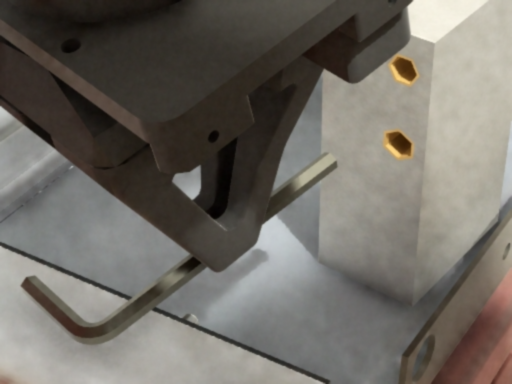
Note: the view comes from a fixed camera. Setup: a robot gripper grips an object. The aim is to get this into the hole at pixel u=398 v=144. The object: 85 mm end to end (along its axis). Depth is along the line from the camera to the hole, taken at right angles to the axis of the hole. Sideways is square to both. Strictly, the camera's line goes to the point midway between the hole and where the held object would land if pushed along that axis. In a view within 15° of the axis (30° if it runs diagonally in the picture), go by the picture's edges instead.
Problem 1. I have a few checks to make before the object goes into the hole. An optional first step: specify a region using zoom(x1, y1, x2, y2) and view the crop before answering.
zoom(250, 20, 470, 240)
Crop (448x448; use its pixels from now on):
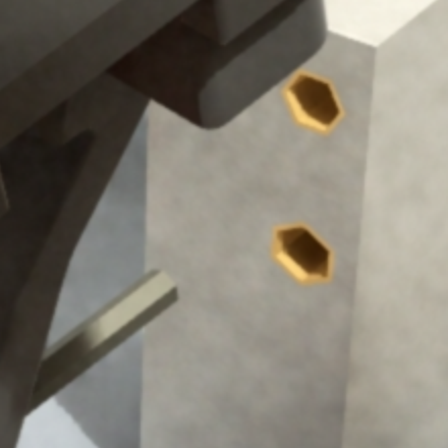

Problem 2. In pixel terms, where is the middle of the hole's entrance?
(302, 253)

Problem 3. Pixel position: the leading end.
(165, 284)

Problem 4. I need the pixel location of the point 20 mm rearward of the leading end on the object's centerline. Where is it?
(53, 367)

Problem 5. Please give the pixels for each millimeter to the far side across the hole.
5.2

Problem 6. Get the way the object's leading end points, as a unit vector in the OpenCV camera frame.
[0.75, -0.55, 0.38]

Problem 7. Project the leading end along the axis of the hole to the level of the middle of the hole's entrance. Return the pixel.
(256, 209)

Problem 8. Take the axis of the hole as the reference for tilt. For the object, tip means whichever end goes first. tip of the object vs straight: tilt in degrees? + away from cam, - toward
-17°

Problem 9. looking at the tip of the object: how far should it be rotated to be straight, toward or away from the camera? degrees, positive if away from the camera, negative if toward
+17°

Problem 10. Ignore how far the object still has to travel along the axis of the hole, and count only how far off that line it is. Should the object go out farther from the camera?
No

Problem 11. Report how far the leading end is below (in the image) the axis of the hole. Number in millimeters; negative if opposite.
-8.8
